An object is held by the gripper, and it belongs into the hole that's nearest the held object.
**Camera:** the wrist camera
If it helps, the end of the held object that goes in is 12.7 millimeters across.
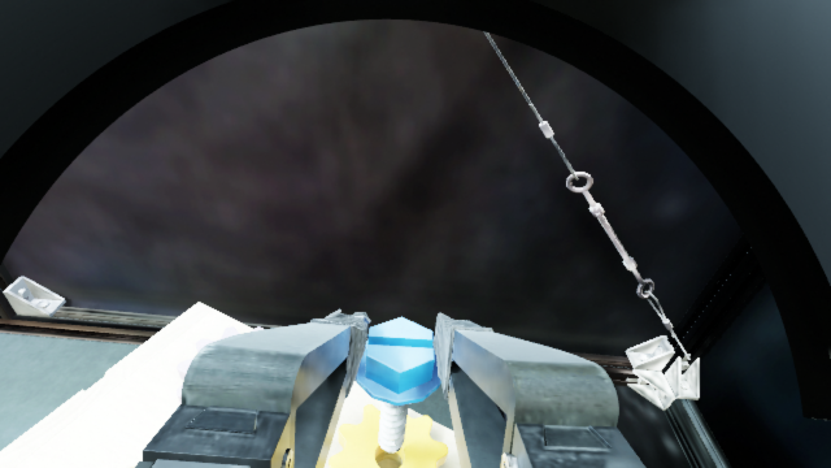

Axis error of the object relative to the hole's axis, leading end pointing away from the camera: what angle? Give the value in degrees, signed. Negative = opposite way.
-5
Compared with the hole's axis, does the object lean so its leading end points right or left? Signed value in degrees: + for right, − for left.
+2
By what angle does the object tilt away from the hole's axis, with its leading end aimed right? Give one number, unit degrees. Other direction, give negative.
+2
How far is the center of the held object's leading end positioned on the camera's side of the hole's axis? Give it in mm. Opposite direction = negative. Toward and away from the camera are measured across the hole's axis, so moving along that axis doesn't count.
0
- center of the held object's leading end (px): (391, 440)
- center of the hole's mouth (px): (390, 455)
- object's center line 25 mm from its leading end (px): (395, 403)
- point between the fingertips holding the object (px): (402, 323)
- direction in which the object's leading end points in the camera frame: [-0.09, 0.86, 0.51]
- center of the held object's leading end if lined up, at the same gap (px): (392, 441)
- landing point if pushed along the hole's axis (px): (389, 454)
